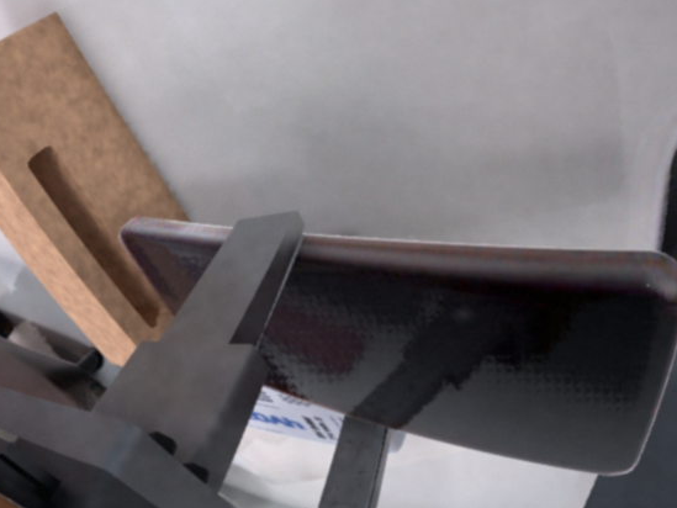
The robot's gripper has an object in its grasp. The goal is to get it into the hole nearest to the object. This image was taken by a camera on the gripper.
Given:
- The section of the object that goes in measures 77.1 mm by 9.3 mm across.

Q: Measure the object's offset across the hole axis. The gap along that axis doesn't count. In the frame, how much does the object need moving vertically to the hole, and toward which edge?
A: 22 mm, toward the top edge
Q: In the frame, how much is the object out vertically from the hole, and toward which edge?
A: 22 mm, toward the bottom edge
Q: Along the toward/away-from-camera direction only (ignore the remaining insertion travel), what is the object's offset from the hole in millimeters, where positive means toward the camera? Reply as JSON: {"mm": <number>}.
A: {"mm": -27}
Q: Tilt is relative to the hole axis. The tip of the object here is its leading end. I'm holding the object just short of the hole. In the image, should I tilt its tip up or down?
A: Down
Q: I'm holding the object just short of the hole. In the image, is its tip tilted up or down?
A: Up
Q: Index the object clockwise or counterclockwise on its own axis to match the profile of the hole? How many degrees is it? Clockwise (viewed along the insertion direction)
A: 0 degrees
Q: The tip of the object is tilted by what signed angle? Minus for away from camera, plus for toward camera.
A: -3°
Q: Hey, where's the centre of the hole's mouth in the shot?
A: x=101, y=242
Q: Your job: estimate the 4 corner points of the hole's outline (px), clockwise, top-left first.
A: x=25, y=162, x=50, y=143, x=170, y=308, x=152, y=330
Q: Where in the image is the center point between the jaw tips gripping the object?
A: x=331, y=338
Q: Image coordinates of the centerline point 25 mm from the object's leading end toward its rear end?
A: x=210, y=310
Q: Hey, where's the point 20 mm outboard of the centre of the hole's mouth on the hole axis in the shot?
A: x=131, y=238
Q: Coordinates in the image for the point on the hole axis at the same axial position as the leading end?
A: x=108, y=241
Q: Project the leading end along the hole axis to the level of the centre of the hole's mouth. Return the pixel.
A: x=161, y=297
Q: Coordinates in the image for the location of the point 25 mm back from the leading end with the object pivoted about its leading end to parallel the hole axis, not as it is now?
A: x=213, y=298
